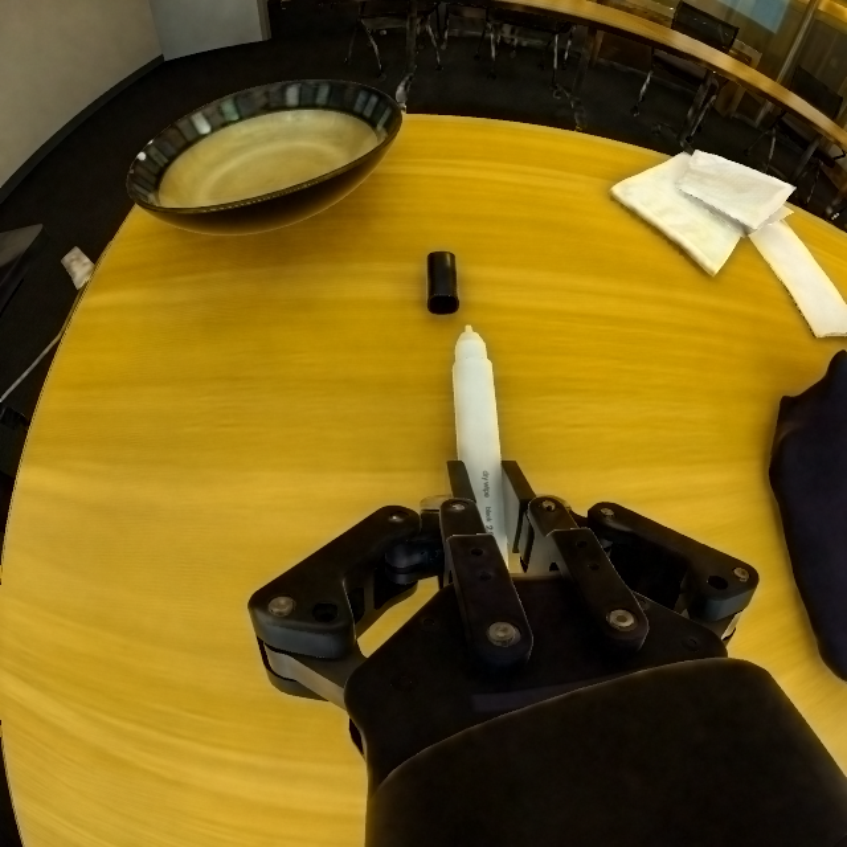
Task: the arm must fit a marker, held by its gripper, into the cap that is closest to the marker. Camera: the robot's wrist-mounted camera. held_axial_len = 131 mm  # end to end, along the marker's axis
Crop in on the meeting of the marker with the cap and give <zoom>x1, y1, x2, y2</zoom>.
<zoom>370, 220, 570, 420</zoom>
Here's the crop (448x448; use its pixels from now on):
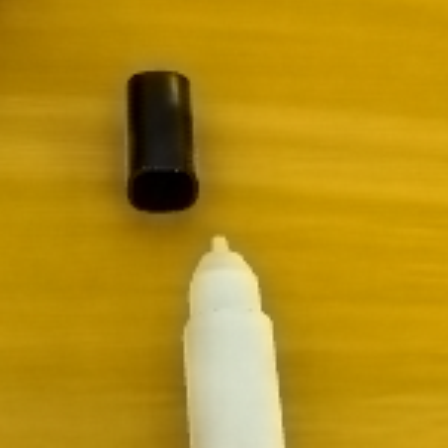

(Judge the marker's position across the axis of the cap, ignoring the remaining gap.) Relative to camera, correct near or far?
Far

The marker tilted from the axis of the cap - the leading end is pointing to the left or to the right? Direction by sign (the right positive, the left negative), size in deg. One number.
-0.5

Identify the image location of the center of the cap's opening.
(162, 190)

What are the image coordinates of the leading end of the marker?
(218, 238)

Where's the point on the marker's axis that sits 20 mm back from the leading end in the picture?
(225, 312)

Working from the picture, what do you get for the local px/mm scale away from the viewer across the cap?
2.6

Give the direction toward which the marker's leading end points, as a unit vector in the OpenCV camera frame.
[-0.02, -0.90, 0.43]

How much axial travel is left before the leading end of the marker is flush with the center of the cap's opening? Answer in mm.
24.9 mm

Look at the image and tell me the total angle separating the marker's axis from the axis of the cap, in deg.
1.1°
